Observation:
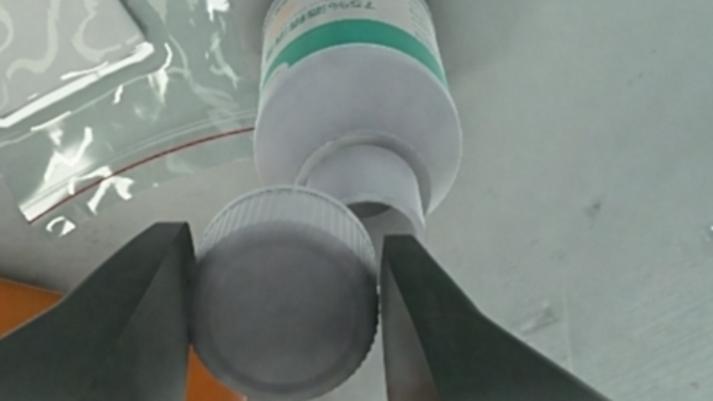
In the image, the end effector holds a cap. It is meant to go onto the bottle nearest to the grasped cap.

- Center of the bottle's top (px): (366, 245)
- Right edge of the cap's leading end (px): (376, 268)
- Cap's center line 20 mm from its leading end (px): (281, 316)
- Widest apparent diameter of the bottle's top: 122 px
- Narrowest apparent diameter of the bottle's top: 100 px
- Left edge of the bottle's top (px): (305, 248)
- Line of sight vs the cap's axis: 18 deg
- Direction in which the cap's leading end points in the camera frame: [0.00, -0.29, 0.96]
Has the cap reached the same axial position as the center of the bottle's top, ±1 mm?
No
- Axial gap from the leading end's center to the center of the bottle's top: 30 mm
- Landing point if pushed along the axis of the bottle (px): (288, 173)
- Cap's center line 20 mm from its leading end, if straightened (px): (284, 354)
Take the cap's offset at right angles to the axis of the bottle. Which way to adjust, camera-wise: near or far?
Far.
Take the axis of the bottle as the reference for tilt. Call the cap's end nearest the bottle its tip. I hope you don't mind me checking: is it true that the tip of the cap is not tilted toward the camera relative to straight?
Yes
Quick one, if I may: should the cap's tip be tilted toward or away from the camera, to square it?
Toward
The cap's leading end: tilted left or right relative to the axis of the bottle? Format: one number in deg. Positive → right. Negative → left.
0
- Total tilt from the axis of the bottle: 17 deg
